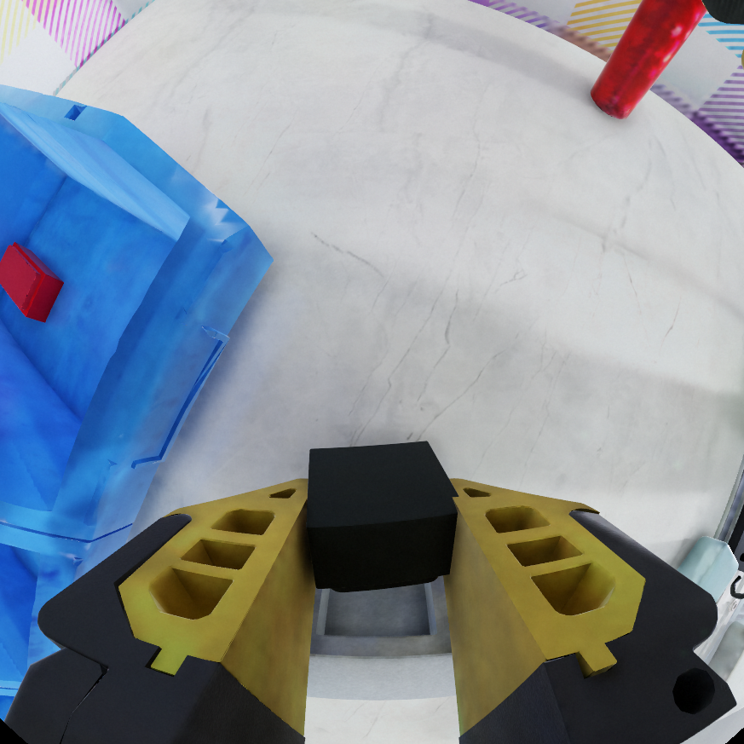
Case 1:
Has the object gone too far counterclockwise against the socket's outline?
Yes

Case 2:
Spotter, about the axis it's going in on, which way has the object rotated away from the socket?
Counterclockwise

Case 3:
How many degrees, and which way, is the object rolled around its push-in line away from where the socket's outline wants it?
8° counterclockwise.

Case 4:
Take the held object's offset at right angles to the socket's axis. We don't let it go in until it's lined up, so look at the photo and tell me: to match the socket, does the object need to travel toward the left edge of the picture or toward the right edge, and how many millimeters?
Toward the left edge, 0.7 mm

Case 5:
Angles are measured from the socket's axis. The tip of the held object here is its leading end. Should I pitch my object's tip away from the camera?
Yes.

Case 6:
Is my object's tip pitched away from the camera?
No.

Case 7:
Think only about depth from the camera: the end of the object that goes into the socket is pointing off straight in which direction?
Toward the camera

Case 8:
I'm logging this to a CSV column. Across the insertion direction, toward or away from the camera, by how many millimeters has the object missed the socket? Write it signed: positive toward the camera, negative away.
1.9

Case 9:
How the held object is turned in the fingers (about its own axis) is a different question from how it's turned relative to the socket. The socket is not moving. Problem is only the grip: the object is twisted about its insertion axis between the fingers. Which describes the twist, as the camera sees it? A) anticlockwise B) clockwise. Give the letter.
A

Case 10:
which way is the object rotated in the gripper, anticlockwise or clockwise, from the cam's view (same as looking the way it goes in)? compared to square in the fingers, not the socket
anticlockwise

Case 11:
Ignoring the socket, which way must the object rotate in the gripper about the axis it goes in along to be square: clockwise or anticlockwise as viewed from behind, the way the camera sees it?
clockwise
